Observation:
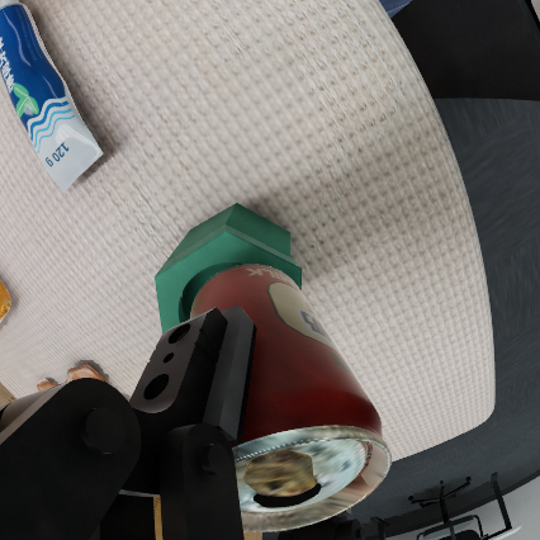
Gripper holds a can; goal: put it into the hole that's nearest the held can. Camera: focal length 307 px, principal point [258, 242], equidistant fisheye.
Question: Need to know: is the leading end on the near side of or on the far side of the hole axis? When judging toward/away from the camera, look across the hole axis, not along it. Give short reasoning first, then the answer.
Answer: Leading end at [248, 317], hole at [230, 313]
Gap along the axis ≈ 18.9 mm
Pushed straight in, it lands at [245, 302]
Its miss has a component of 8.7 px to the near side
Scale that way ≈ 1.8 px/mm
Offset = 8.7 / 1.8 = 4.8 mm
Answer: near side

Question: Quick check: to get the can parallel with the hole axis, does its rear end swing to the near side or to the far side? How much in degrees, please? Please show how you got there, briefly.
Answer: Leading end at [248, 317]
50 mm back along its center line: [267, 394]
If it were straight, that would be at [263, 381]
The difference has a component of 13.3 px to the far side
At about 2.46 px/mm, that's 13.3 / 2.46 = 5.4 mm
Its rear end leans asin(5.4 / 50) = 6° that way, so its leading end points to the near side
Answer: near side, 6 degrees

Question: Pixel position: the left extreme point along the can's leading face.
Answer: [191, 325]

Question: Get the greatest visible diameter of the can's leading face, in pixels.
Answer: 114 px

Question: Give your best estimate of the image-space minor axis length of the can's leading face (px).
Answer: 98 px

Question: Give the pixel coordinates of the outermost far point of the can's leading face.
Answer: [254, 361]

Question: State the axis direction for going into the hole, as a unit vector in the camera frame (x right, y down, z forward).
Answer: [-0.12, -0.17, 0.98]

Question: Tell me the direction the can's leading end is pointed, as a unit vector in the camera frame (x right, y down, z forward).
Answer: [-0.14, -0.27, 0.95]

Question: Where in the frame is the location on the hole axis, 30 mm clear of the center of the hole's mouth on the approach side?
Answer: [233, 340]
